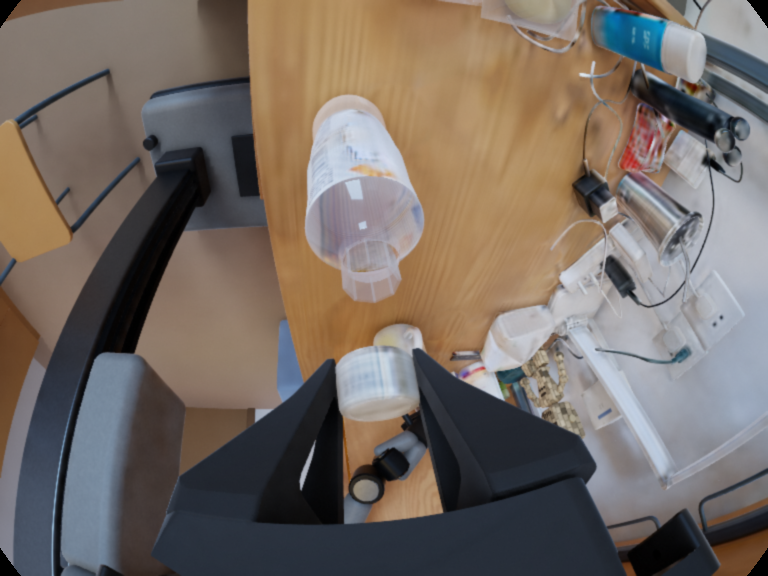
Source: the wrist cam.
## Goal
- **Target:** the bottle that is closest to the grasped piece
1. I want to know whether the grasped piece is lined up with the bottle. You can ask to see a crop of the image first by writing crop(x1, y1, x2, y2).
crop(220, 240, 470, 490)
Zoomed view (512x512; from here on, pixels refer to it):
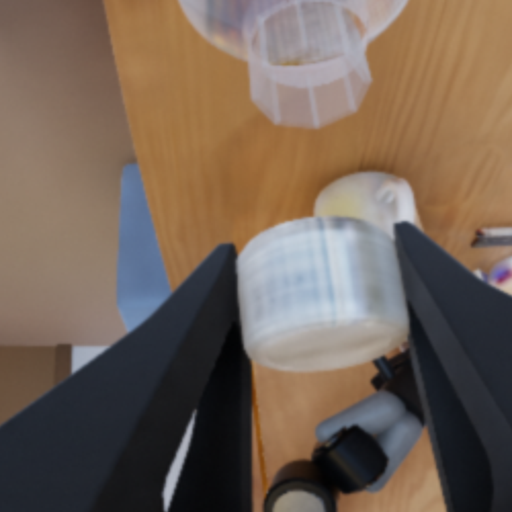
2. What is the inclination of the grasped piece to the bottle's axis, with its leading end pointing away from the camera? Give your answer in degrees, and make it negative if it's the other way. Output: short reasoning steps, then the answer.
Leading end at (314, 250)
10 mm back along its center line: (321, 300)
If it were straight, that would be at (322, 299)
The difference has a component of 0.6 px further from the camera
At about 2.31 px/mm, that's 0.6 / 2.31 = 0.3 mm
Its tail end leans asin(0.3 / 10) = 2° that way, so its leading end points nearer to the camera
So: -2
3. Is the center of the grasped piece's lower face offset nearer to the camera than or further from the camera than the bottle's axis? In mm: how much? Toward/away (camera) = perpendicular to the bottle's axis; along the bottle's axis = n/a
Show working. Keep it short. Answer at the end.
Leading end at (314, 250), bottle at (311, 91)
Gap along the axis ≈ 29.4 mm
Pushed straight on, it lands at (297, 129)
Its miss has a component of 35.5 px further from the camera
Scale that way ≈ 3.21 px/mm
Offset = 35.5 / 3.21 = 11.1 mm
So: further, 11.1 mm
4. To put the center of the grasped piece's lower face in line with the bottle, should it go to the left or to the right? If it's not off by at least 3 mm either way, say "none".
right
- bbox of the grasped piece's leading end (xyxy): [241, 212, 387, 282]
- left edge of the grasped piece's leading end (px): (242, 260)
